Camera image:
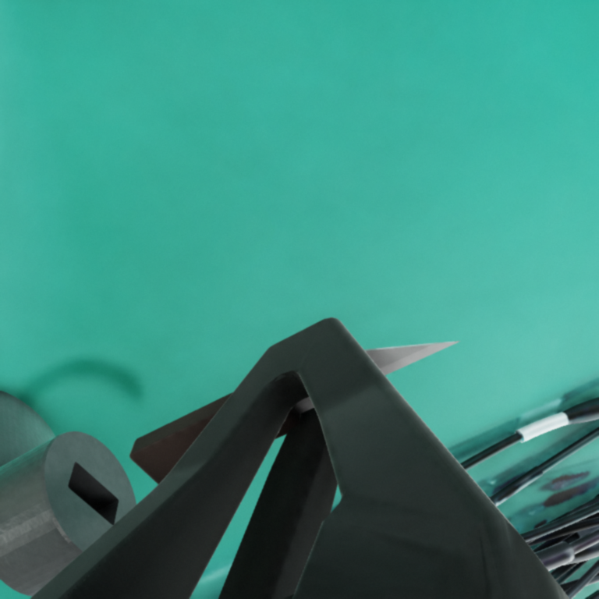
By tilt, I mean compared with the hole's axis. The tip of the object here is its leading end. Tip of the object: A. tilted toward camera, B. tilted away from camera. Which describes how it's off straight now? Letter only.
B
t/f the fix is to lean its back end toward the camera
false
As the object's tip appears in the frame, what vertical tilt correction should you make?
Tip tilted down
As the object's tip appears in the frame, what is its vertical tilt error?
Tip tilted up
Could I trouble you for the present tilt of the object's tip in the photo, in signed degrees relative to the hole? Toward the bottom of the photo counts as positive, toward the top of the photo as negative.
-2°
